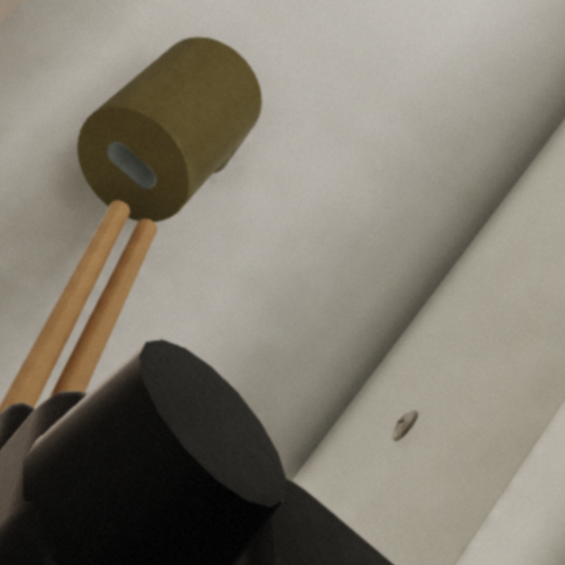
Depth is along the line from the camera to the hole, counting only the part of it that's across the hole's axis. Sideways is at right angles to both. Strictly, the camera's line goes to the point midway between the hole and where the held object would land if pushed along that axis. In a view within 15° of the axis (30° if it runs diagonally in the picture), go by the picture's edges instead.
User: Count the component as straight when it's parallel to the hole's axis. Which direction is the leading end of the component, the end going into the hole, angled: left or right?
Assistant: left
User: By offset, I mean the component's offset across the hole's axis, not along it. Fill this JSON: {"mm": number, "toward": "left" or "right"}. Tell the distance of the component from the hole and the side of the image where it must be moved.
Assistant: {"mm": 8.5, "toward": "left"}
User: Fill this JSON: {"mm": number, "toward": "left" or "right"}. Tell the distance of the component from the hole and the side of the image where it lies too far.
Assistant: {"mm": 8.5, "toward": "right"}
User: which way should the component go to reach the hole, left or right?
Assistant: left
